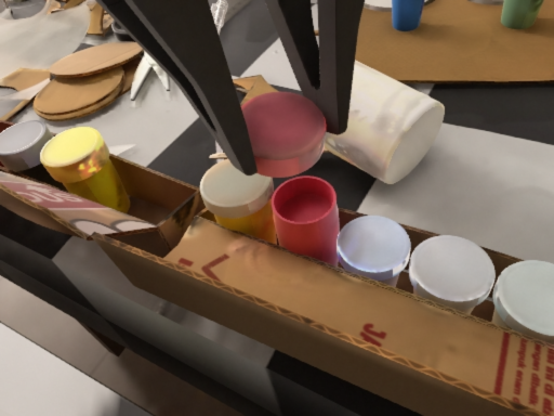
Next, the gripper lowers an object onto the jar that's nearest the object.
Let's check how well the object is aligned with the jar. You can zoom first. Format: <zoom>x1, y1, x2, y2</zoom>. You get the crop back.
<zoom>200, 110, 390, 300</zoom>
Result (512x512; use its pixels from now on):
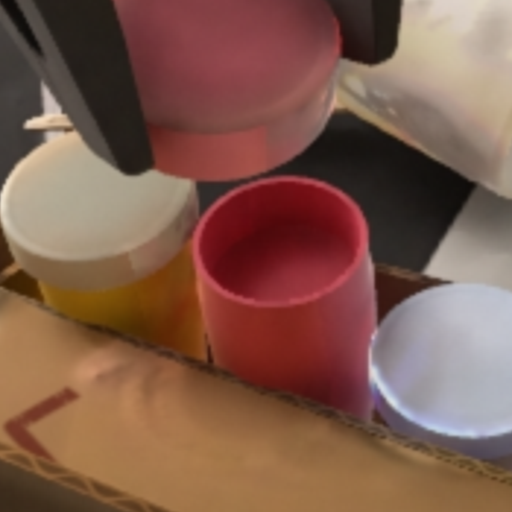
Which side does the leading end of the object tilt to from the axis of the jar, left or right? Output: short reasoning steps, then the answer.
Leading end at x=214, y=85
10 mm back along its center line: x=212, y=28
If it were straight, that would be at x=202, y=20
The difference has a component of 8.3 px right
At about 8.47 px/mm, that's 8.3 / 8.47 = 1.0 mm
Its rear end leans asin(1.0 / 10) = 6° that way, so its leading end points left
Answer: Left
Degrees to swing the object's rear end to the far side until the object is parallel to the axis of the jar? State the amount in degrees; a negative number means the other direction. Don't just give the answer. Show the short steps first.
If it were straight, the object would be seen about 51° from end-on
It's seen about 41° from end-on
Its rear end leans 51 - 41 = 10° to the near side, so its leading end points to the far side
Answer: 10
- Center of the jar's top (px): x=279, y=238
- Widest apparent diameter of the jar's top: 176 px
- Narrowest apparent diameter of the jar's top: 128 px
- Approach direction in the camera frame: [0.14, 0.66, 0.74]
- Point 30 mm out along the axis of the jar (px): x=254, y=74
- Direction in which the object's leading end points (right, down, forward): [0.03, 0.54, 0.84]
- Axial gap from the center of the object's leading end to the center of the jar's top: 28.2 mm
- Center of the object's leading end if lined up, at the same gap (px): x=256, y=85
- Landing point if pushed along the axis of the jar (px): x=241, y=237
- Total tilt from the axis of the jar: 11°
